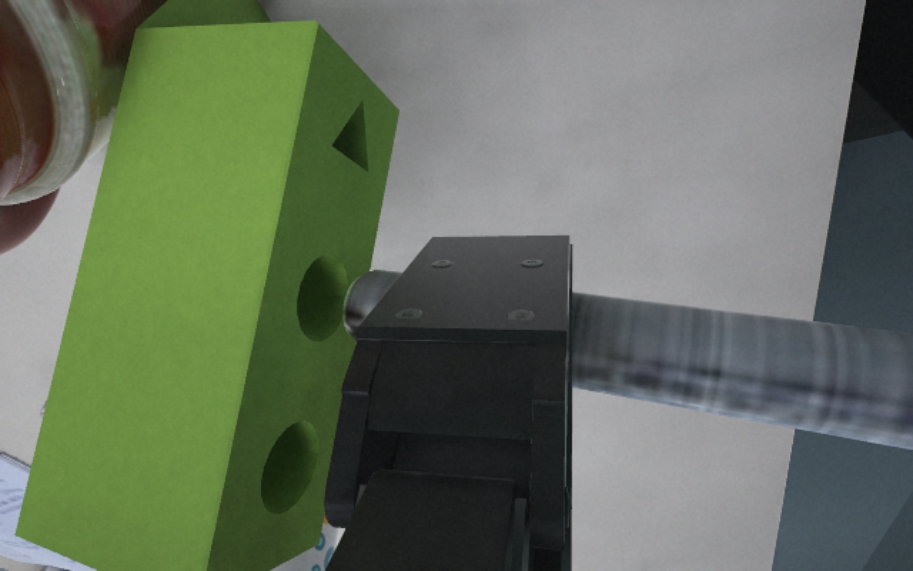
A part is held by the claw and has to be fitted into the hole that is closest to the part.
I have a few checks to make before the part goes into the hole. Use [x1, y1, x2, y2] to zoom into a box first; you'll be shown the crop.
[210, 80, 640, 510]
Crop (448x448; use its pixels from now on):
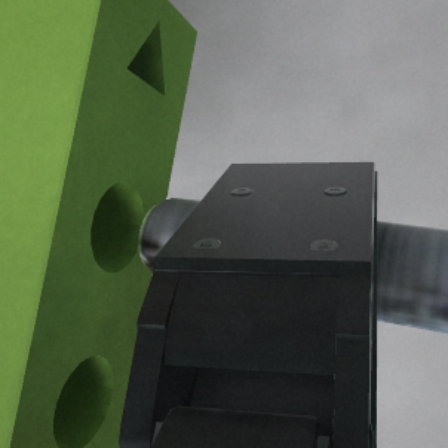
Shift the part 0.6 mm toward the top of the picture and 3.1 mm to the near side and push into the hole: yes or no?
Yes. It's already straight, so go ahead.
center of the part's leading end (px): [155, 236]
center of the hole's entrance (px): [119, 227]
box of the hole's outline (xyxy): [90, 181, 143, 273]
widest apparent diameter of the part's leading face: 72 px
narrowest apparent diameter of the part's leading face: 36 px
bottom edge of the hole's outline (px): [111, 273]
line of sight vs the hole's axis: 57 deg
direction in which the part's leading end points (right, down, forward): [-0.93, -0.12, 0.34]
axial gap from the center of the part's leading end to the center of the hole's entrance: 7.1 mm
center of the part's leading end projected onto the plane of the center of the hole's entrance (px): [126, 231]
